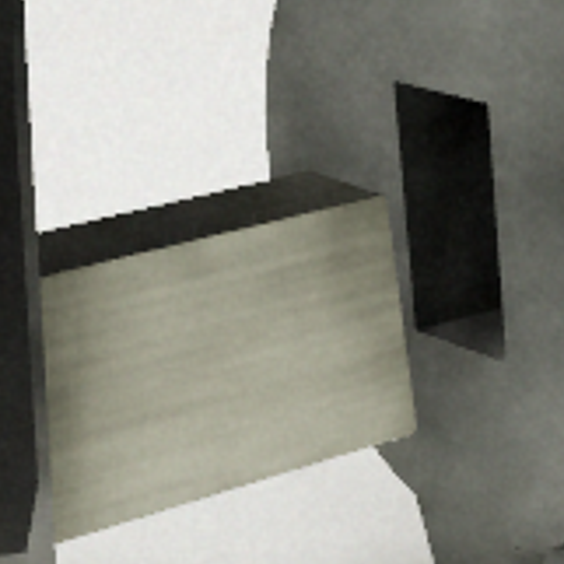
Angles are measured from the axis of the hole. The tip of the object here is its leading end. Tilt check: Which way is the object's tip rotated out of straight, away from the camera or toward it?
The tip is rotated 4° toward the camera.
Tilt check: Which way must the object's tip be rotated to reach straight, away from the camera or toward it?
The tip must be rotated 4° away from the camera.
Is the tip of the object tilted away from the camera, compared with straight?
No
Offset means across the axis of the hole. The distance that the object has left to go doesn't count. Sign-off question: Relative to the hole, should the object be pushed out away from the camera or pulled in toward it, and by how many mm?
In toward the camera, 1 mm
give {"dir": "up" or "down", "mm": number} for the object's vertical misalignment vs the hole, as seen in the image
{"dir": "down", "mm": 4}
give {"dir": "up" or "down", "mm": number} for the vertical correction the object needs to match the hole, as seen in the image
{"dir": "up", "mm": 4}
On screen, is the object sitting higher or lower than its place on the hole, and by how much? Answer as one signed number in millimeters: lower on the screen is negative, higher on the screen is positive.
-4 mm
